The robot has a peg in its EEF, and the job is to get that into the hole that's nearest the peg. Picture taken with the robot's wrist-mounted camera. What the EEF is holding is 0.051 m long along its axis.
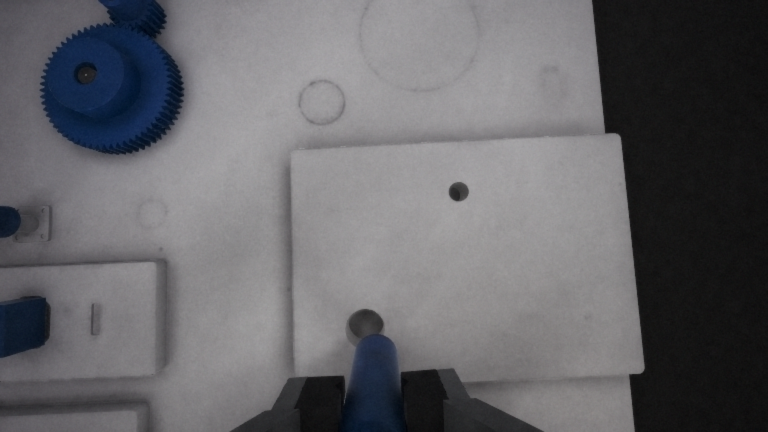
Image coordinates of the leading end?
(376, 354)
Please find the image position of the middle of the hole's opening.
(365, 329)
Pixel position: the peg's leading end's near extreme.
(379, 333)
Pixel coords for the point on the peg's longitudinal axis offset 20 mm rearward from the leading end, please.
(374, 382)
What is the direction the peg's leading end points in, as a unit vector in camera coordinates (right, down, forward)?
[-0.01, 0.01, 1.00]
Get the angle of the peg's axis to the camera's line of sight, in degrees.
23
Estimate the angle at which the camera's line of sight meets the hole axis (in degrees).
16
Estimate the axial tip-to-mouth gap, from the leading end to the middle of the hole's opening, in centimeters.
1.88
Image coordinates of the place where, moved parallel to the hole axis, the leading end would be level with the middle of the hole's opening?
(377, 339)
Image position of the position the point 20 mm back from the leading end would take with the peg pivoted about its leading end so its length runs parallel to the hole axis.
(374, 378)
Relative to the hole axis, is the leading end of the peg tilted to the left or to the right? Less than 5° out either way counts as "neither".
neither
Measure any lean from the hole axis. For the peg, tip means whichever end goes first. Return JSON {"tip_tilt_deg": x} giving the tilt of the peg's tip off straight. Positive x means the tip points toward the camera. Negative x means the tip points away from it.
{"tip_tilt_deg": 4}
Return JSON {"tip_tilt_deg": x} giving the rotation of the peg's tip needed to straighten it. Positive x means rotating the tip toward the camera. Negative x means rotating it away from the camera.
{"tip_tilt_deg": -4}
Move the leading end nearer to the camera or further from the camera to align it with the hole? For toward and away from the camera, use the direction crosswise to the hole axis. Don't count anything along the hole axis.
Nearer
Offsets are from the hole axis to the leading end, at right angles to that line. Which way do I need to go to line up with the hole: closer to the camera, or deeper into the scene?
Closer to the camera.
